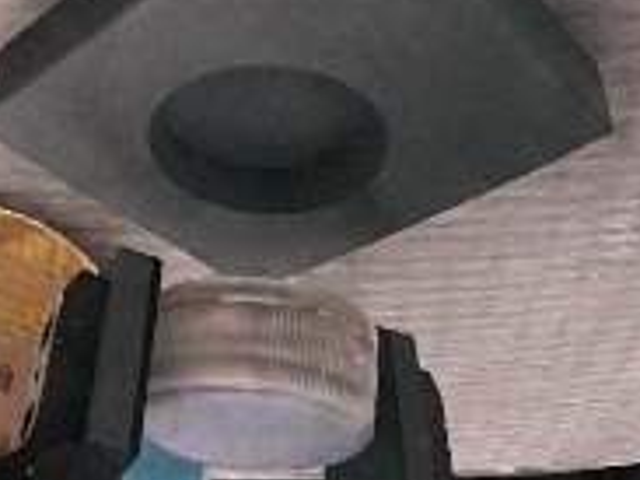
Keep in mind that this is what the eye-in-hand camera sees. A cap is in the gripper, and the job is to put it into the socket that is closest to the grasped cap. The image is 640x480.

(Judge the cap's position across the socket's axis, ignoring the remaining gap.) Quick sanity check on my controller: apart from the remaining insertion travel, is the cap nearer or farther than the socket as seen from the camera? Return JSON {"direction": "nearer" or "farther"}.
{"direction": "farther"}
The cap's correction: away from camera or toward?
Toward the camera.
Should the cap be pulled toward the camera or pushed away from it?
pulled
